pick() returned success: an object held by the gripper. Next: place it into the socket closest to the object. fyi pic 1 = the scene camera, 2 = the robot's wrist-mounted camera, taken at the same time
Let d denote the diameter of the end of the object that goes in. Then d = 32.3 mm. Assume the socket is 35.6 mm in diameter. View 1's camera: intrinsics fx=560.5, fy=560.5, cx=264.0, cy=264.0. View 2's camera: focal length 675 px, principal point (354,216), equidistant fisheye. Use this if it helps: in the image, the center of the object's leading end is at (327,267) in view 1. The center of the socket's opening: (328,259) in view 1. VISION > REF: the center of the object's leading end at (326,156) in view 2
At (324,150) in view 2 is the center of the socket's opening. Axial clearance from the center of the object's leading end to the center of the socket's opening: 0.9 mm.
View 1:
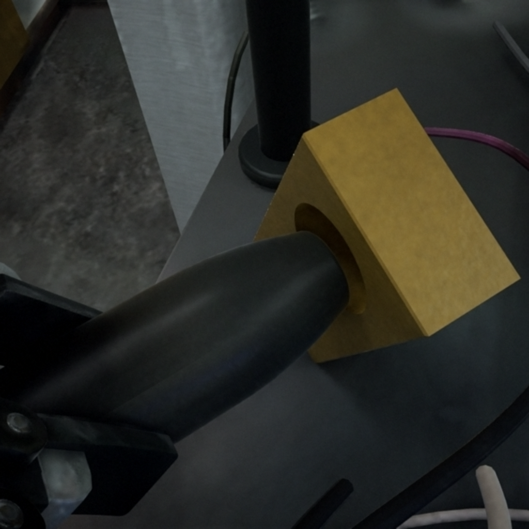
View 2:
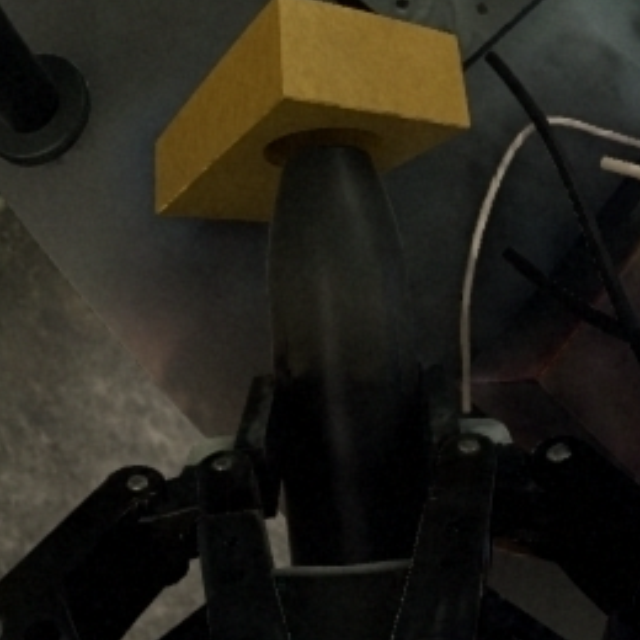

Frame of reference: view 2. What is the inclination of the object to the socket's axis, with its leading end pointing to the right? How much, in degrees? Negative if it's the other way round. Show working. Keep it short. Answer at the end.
Leading end at (326,156)
50 mm back along its center line: (342,333)
If it were straight, that would be at (340,333)
The difference has a component of 2.3 px to the right
At about 3.71 px/mm, that's 2.3 / 3.71 = 0.6 mm
Its rear end leans asin(0.6 / 50) = 1° that way, so its leading end points to the left
=> -1
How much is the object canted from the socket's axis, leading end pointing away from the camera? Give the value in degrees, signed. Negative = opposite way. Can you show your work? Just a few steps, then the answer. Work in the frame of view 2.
If it were straight, the object would be seen about 71° from end-on
It's seen about 72° from end-on
Its rear end leans 72 - 71 = 1° further from the camera, so its leading end points nearer to the camera
=> -1
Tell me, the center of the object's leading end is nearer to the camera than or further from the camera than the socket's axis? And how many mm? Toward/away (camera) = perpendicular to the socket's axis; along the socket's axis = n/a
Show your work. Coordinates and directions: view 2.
View 2: leading end at (326,156), socket at (324,150)
View 1: leading end at (327,267), socket at (328,259)
Let g be the gap along the axis, d the offset away from view 2's camera, and s the offset to the right in view 2
s ≈ 0.4 mm
In view 2 it looks 1.6 mm out along the axis: 0.94 g + 0.33 d = 1.6
In view 1 it looks 1.8 mm across the axis (down is positive): 0.58 d + 0.82 s = 1.8
Solving: g = 0.8 mm, d = 2.5 mm
=> 2.5 mm further
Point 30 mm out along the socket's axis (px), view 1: (237,310)
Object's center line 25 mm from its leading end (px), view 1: (253,310)
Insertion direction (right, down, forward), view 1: [0.85, -0.46, 0.24]
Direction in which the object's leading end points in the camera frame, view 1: [0.84, -0.48, 0.24]
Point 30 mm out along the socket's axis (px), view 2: (332,255)
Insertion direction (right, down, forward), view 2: [-0.08, -0.97, 0.24]
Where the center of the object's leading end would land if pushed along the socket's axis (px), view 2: (326,153)
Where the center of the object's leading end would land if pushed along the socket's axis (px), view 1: (329,265)
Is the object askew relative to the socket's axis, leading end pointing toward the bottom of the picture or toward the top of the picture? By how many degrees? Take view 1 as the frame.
1 degree up
